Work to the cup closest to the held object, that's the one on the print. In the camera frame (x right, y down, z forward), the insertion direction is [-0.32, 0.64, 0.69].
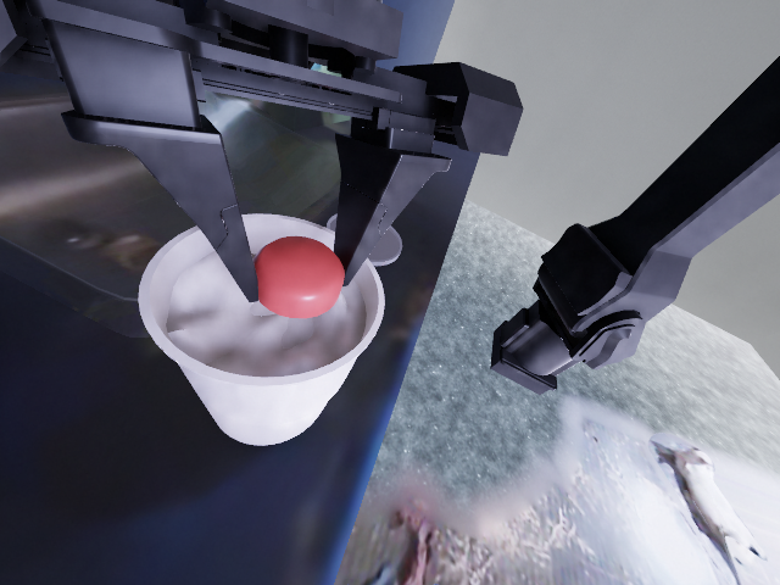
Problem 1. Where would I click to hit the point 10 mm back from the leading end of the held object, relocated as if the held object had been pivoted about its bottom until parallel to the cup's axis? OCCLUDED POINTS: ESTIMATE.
[300, 270]

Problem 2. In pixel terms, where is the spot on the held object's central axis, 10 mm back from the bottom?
[300, 270]

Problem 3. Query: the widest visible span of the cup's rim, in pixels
228

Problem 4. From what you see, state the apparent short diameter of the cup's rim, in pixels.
159

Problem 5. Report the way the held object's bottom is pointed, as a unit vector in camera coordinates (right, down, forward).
[-0.32, 0.63, 0.71]

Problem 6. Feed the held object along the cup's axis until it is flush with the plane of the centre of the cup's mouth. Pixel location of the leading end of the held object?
[298, 288]

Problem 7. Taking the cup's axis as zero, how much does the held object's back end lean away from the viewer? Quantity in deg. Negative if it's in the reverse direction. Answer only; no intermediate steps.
-1

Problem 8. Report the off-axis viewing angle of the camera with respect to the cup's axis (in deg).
43

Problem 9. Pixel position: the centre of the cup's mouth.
[281, 280]

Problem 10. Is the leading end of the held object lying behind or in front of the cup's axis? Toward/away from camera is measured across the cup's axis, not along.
In front

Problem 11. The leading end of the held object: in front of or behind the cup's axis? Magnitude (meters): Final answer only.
0.0048 m in front

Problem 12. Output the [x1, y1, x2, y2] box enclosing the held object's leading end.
[252, 255, 340, 318]

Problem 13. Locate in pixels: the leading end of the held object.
[298, 284]

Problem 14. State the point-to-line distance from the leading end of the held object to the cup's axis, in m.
0.0099
